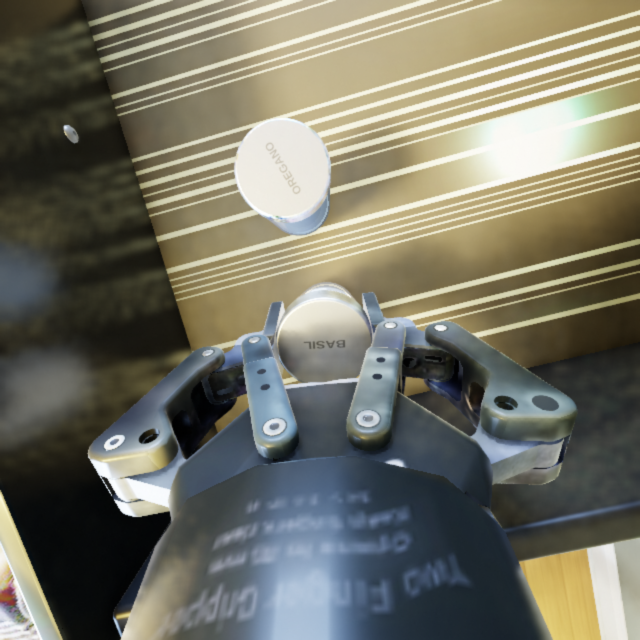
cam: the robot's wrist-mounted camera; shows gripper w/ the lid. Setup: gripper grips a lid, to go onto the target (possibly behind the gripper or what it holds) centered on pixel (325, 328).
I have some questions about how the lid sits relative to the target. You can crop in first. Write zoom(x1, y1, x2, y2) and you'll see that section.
zoom(240, 230, 400, 390)
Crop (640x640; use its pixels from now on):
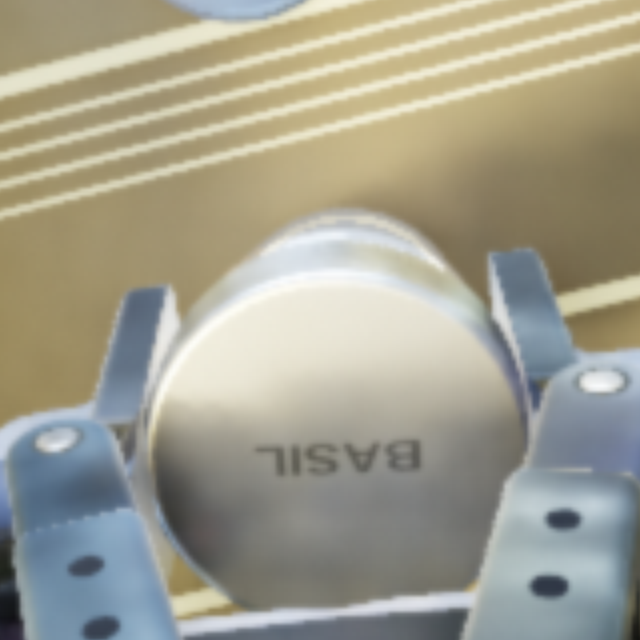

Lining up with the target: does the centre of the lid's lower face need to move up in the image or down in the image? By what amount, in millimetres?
0.0 mm

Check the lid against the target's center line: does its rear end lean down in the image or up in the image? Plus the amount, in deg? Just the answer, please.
12 degrees down

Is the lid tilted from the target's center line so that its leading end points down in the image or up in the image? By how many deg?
12 degrees up

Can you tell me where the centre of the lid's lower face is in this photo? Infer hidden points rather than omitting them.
(339, 415)

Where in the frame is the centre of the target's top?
(340, 395)

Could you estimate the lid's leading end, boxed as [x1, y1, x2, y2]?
[156, 238, 523, 577]

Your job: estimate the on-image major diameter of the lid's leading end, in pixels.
368

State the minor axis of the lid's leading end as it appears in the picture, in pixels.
338

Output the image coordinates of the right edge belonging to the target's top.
(502, 396)

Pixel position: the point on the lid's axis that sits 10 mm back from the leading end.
(338, 449)

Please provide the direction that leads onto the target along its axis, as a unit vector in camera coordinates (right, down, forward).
[0.03, -0.14, 0.99]

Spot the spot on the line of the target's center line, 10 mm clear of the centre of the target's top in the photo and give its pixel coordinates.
(339, 409)

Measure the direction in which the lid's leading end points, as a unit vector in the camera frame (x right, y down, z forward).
[0.03, -0.35, 0.94]

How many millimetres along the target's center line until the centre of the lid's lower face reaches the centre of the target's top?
Hard to tell from nearly end-on: roughly 0 to 20 mm. A side view would settle it.

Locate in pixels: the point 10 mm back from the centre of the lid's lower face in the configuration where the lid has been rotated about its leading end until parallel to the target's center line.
(338, 431)

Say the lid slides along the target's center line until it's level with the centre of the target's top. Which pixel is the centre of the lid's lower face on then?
(341, 395)
